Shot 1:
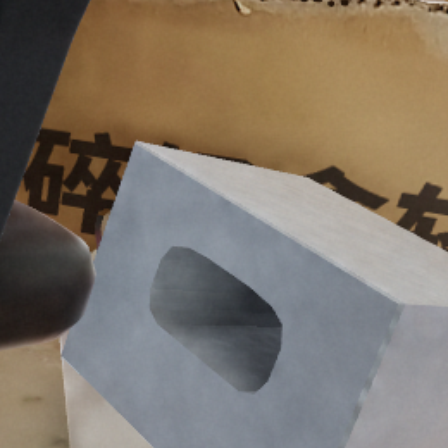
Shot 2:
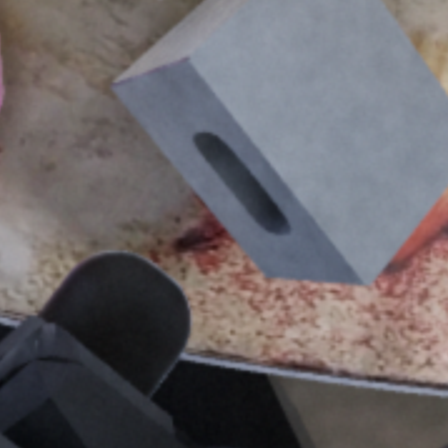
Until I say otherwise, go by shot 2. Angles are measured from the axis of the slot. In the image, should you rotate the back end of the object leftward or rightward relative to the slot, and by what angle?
Leftward, 8.1°
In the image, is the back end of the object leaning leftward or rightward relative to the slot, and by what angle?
Rightward, 8.1°
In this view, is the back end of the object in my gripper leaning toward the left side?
No
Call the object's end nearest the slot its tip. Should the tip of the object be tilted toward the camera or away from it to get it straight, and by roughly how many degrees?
Away from the camera, 6.3°
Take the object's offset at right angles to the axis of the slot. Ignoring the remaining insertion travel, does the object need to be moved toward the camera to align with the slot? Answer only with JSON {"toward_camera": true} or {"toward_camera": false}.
{"toward_camera": false}
